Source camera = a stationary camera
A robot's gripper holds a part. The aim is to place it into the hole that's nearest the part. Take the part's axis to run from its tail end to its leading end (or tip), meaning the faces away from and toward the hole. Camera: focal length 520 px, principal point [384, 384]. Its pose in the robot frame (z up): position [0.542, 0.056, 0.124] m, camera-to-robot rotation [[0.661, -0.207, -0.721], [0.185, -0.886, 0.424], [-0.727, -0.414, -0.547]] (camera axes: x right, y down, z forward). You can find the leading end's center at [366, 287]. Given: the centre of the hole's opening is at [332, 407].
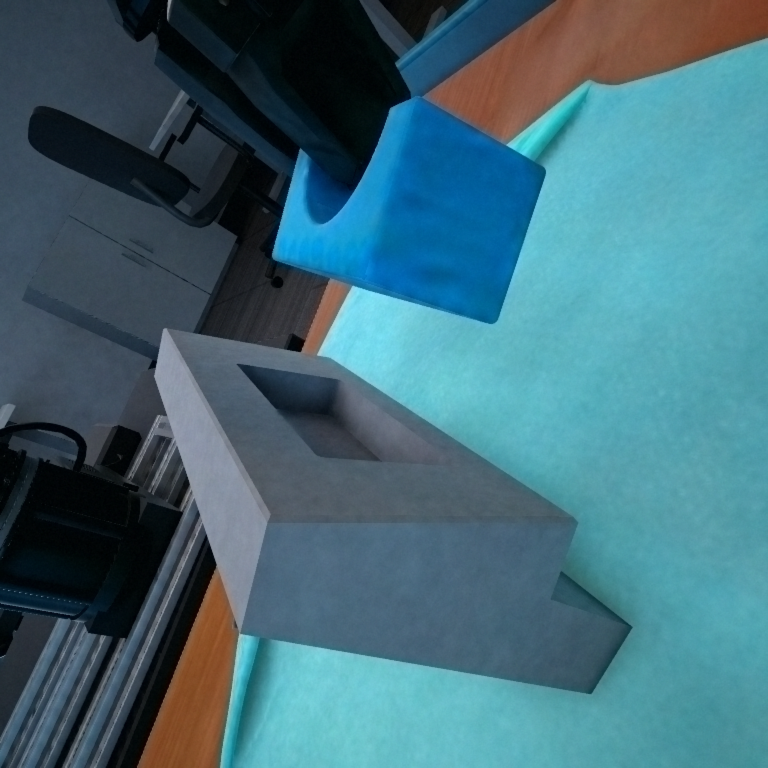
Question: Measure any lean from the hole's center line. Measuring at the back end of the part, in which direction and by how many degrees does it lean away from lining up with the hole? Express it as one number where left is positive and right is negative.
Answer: -2°

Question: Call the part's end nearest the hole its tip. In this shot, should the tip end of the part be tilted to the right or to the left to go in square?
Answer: It should be tilted to the right.

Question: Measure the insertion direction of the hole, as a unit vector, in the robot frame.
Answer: [-0.50, -0.81, -0.30]

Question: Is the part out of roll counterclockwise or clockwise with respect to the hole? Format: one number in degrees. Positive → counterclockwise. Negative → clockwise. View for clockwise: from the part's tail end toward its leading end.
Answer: -2

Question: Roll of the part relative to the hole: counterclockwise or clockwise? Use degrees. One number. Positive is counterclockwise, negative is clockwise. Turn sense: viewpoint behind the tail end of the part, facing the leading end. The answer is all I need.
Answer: -2

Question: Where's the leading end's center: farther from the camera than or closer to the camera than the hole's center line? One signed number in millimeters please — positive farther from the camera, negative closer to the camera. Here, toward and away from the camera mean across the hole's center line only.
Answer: -0.4

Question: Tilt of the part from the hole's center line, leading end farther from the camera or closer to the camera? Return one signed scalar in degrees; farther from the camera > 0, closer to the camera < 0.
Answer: -2

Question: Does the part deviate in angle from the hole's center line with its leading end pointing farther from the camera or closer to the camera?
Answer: closer

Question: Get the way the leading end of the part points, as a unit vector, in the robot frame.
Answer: [-0.49, -0.83, -0.25]

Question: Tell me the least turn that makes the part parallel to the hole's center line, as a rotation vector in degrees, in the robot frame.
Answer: [3, -1, -1]

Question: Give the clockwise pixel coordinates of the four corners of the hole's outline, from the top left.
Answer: [235, 363], [340, 379], [461, 467], [317, 457]

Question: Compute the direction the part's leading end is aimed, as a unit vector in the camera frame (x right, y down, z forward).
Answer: [-0.30, 0.94, 0.14]

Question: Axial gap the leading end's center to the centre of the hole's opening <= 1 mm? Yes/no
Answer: no

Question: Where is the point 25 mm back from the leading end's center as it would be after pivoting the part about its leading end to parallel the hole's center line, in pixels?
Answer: [396, 171]

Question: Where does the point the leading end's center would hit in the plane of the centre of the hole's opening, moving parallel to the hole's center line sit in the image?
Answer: [334, 408]

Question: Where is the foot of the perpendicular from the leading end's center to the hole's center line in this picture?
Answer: [363, 286]
